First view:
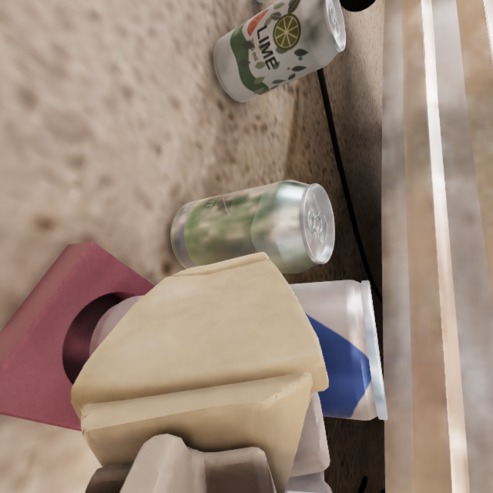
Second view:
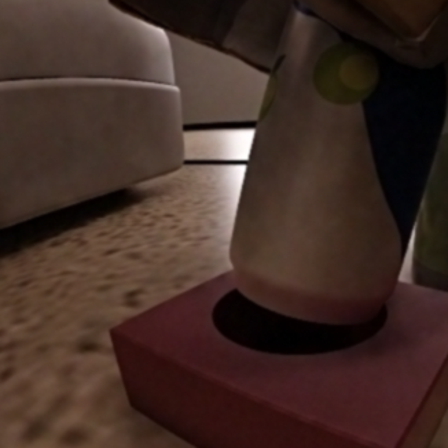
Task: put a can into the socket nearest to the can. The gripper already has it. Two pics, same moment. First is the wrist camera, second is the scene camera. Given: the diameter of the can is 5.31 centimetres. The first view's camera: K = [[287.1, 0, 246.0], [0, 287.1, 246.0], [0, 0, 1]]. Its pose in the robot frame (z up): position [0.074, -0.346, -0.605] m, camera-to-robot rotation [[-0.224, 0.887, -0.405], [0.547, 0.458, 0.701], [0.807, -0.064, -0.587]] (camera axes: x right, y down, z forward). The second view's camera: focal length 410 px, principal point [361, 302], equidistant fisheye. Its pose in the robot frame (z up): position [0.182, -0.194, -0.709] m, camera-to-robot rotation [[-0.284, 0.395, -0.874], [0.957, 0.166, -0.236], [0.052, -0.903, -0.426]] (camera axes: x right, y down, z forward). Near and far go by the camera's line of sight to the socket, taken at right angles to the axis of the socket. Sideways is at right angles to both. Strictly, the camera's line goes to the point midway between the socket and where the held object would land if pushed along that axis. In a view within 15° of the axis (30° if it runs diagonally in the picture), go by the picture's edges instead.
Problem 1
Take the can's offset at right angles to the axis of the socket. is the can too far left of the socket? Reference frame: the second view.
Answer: no

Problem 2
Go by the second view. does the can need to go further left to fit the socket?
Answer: yes

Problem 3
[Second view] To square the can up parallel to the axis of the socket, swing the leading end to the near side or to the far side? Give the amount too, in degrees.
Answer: far side, 4 deg

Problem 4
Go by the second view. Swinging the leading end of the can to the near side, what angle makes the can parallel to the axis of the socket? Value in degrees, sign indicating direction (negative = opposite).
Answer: -4
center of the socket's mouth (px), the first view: [116, 341]
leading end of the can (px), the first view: [125, 343]
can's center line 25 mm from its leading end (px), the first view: [159, 343]
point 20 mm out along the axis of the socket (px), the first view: [136, 346]
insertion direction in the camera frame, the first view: [-0.81, 0.06, 0.59]
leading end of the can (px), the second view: [306, 293]
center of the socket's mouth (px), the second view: [299, 307]
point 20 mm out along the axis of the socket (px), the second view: [299, 249]
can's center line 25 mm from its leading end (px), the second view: [325, 218]
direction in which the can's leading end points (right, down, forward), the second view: [-0.26, 0.91, 0.31]
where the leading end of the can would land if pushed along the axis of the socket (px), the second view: [306, 308]
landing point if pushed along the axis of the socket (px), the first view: [120, 342]

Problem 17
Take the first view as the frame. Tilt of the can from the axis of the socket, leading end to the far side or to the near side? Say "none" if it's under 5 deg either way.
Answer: near side

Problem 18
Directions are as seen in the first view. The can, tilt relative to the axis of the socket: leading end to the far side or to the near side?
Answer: near side

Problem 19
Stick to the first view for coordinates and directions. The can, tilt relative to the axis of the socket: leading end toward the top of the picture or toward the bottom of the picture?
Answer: down

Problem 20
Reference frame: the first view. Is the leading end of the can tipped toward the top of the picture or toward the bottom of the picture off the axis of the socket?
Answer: down
